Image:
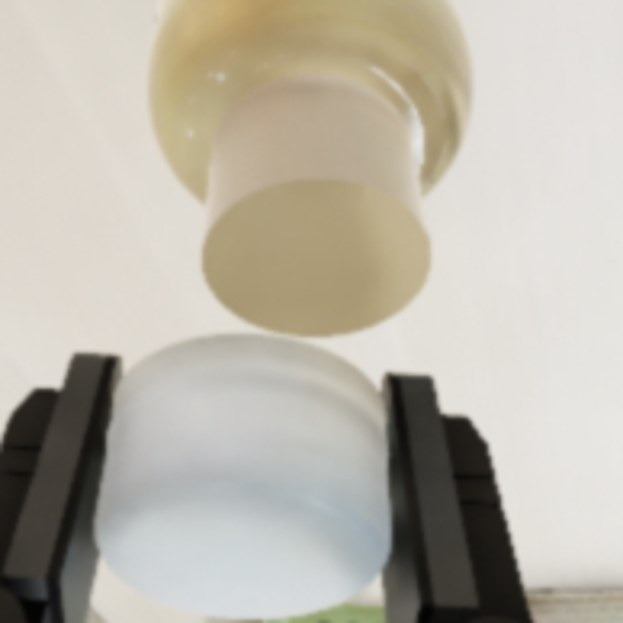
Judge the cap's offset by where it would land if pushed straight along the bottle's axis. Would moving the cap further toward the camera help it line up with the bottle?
Yes
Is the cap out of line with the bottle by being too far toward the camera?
No
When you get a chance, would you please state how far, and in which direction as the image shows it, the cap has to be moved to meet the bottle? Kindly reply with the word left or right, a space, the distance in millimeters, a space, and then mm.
right 10 mm
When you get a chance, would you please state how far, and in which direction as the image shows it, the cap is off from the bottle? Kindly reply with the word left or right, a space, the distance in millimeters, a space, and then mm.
left 10 mm
